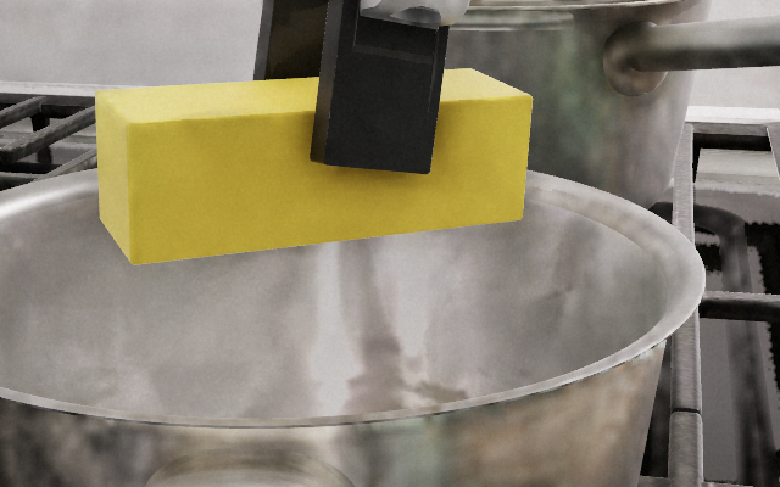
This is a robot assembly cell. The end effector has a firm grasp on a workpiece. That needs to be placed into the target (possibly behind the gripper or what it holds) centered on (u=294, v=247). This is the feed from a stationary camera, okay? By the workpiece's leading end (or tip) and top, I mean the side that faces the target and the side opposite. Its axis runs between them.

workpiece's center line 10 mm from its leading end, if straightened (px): (315, 171)
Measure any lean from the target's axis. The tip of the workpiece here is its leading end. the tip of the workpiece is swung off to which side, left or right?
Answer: left
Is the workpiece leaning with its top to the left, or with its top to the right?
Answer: Top to the right
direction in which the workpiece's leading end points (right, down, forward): [-0.04, 0.94, 0.35]
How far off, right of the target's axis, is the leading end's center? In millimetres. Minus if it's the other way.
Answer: 4.4
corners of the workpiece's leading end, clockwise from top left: (98, 220), (463, 183), (523, 220), (131, 266)
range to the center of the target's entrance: 24.1 cm
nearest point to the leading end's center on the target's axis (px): (293, 233)
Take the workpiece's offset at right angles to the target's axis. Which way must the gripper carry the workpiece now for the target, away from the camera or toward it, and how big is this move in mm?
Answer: Toward the camera, 8.6 mm.
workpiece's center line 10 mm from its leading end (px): (317, 172)
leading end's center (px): (316, 220)
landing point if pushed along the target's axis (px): (316, 233)
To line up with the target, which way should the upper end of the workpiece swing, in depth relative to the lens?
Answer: Away from the lens
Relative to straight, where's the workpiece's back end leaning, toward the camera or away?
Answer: It's leaning toward the camera.
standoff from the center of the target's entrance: 2.7 mm
